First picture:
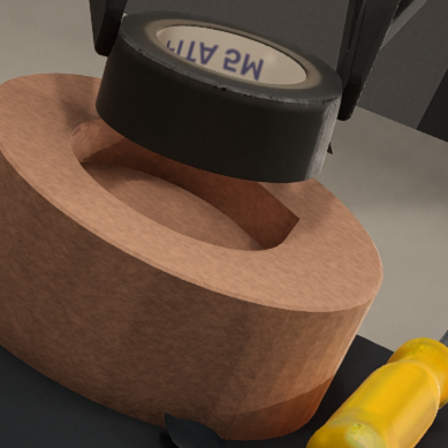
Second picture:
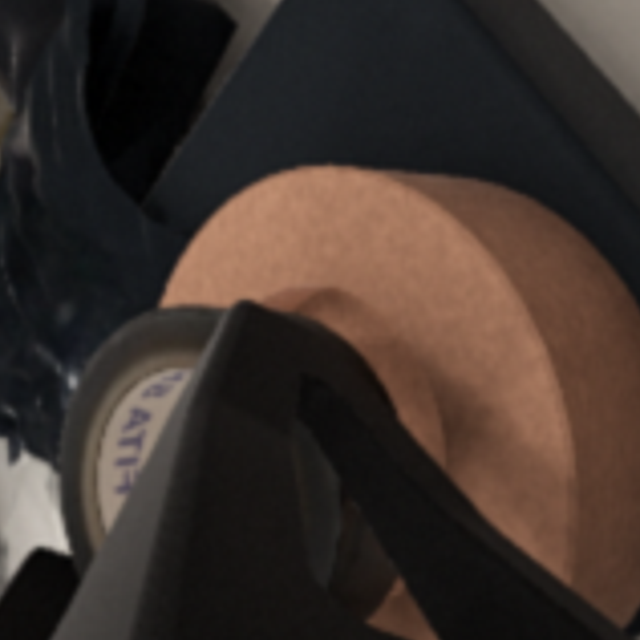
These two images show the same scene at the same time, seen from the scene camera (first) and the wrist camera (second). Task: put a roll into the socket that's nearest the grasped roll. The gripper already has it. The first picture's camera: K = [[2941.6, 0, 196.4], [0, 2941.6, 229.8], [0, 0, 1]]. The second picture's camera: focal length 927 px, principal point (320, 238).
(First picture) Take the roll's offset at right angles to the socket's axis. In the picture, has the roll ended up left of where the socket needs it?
No
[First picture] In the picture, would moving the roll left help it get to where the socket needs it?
Yes
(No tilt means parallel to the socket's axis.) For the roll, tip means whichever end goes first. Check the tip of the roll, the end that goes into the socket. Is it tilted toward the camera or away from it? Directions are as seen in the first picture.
Toward the camera
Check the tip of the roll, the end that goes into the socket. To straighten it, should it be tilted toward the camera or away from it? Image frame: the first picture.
Away from it
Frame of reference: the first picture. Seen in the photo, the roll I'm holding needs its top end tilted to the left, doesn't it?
No
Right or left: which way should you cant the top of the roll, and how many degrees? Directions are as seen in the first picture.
Right, 9 degrees
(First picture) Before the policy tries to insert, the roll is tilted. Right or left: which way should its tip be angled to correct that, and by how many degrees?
Left, 9 degrees
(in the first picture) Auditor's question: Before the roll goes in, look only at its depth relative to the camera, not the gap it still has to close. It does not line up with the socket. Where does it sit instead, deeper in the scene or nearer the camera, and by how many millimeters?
Deeper in the scene, 2.8 mm
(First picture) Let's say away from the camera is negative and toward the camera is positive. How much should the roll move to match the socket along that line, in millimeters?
+2.8 mm
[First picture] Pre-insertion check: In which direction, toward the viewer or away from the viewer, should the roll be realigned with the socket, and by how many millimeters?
Toward the viewer, 2.8 mm
